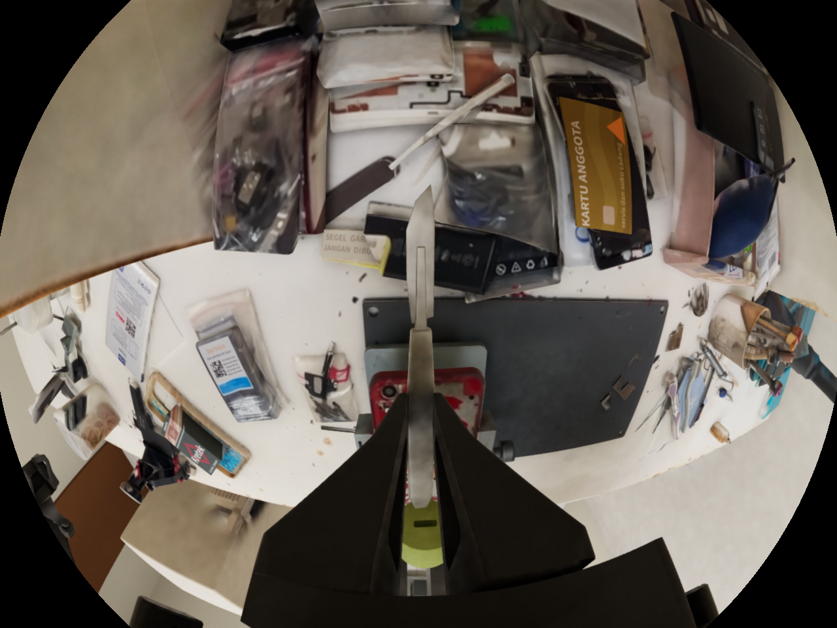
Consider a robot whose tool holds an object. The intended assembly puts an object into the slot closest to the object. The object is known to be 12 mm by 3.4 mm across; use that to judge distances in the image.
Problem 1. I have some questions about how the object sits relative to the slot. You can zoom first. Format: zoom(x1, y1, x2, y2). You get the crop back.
zoom(380, 470, 480, 570)
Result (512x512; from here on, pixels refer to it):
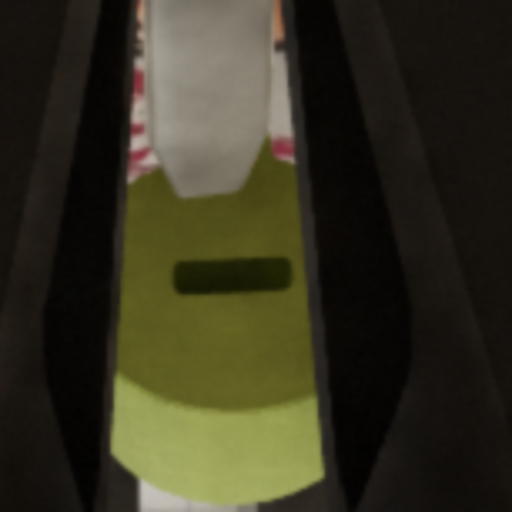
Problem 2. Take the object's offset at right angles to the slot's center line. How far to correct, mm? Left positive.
-2.6 mm
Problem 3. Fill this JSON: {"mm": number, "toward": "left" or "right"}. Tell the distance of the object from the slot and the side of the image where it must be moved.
{"mm": 2.6, "toward": "right"}
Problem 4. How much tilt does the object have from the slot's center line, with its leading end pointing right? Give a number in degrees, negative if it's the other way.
0
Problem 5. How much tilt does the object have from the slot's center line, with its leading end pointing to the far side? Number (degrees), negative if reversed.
-1
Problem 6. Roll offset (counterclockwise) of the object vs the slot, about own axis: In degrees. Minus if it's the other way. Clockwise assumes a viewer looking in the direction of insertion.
7
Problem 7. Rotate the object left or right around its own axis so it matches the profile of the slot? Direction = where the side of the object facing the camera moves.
Left
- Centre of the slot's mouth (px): (232, 275)
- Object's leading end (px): (207, 186)
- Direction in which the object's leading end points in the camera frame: [0.00, 0.94, 0.33]
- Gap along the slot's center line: 19.9 mm
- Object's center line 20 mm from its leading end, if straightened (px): (206, 76)
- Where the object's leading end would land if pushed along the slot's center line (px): (208, 275)
